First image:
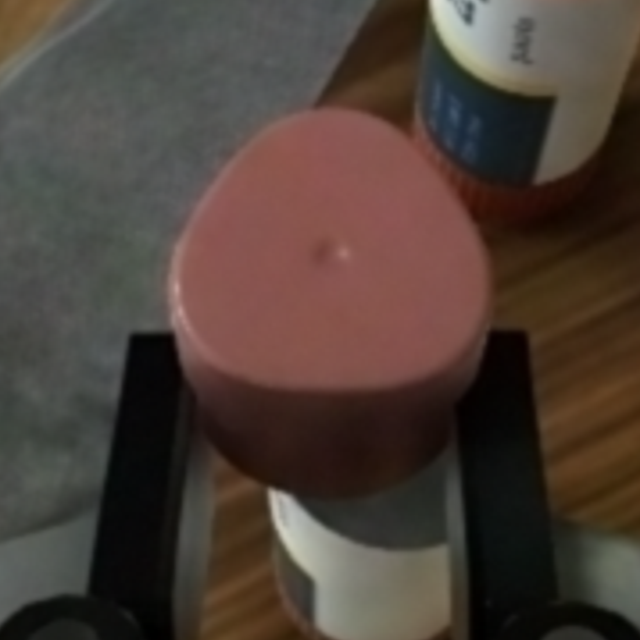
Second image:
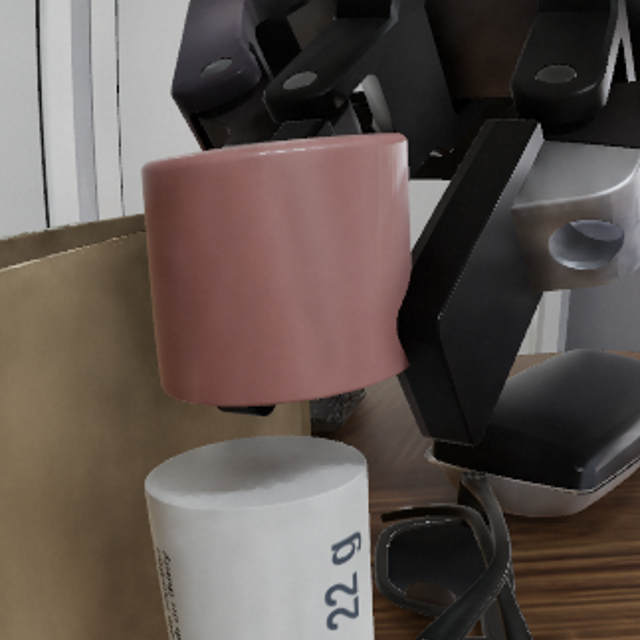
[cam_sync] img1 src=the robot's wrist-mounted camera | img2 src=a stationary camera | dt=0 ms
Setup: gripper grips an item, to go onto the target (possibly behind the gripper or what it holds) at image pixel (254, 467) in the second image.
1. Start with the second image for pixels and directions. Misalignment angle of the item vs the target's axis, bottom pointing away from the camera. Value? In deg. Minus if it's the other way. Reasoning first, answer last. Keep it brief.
If it were straight, the item would be seen about 78° from end-on
It's seen about 74° from end-on
Its back end leans 78 - 74 = 4° toward the camera, so its bottom points away from the camera
Answer: 4
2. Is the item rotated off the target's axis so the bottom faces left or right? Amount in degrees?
right, 3°
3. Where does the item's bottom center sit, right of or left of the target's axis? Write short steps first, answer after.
Bottom at (288, 365), target at (254, 467)
Gap along the axis ≈ 13.3 mm
Pushed straight on, it lands at (295, 479)
Its miss has a component of 39.6 px right
Scale that way ≈ 8.54 px/mm
Offset = 39.6 / 8.54 = 4.6 mm
Answer: right
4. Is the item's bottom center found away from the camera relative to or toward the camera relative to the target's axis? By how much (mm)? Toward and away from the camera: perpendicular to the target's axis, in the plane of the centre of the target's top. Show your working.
The second image: bottom at (288, 365), target at (254, 467)
The first image: bottom at (328, 359), target at (399, 416)
Let g be the gap along the axis, d the offset away from the second image's camera, and s the offset to the right in the second image
s ≈ 4.6 mm
In the second image it looks 10.8 mm out along the axis: 0.95 g + 0.31 d - 0.01 s = 10.8
In the first image it looks 4.2 mm out along the axis: 0.26 g - 0.69 d - 0.68 s = 4.2
Solving: g = 13.3 mm, d = -5.6 mm
Answer: toward, 5.6 mm
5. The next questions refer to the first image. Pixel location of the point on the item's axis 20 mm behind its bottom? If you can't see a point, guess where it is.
(331, 275)
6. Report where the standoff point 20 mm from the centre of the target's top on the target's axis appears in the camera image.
(408, 360)
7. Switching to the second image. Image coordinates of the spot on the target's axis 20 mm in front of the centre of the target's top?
(241, 303)
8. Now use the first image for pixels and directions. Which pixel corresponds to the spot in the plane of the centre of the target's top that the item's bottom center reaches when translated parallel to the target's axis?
(327, 396)
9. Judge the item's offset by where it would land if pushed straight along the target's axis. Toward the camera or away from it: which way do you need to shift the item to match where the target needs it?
Toward
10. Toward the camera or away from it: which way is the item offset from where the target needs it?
Away
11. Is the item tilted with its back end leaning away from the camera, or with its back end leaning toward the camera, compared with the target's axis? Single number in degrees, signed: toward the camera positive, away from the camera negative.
-5
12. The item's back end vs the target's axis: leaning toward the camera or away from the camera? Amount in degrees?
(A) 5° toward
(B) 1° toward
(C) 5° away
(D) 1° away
C
